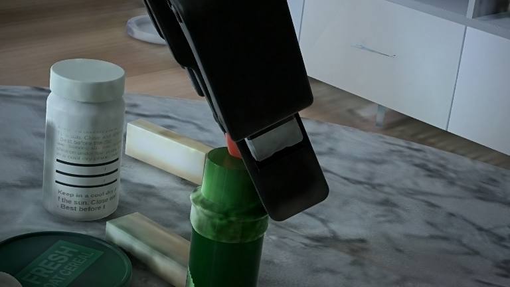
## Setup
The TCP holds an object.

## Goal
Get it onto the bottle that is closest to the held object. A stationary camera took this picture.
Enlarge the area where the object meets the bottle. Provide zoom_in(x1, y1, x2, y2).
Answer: zoom_in(160, 60, 340, 240)
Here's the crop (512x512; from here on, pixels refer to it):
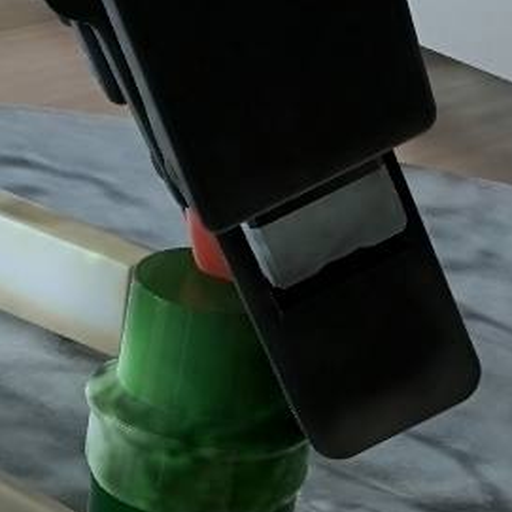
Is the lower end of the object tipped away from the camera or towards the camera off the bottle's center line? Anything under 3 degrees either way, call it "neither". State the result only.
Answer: neither
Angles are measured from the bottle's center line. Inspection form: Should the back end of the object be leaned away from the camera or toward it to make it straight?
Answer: The back end should be leaned 2° away from the camera.
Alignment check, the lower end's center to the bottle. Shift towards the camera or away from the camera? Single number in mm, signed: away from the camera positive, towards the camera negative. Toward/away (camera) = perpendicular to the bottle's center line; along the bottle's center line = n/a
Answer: -3.9
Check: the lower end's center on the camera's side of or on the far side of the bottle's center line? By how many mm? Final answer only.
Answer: 3.9 mm to the far side
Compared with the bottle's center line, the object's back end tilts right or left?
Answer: Left
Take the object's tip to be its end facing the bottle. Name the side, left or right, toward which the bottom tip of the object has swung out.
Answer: right
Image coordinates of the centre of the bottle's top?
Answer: [219, 278]
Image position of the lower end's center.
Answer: [291, 243]
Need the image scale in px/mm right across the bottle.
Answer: 8.5
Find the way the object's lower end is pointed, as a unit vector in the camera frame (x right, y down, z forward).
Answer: [0.14, 0.91, 0.39]
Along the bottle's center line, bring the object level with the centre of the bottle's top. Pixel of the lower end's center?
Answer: [287, 274]
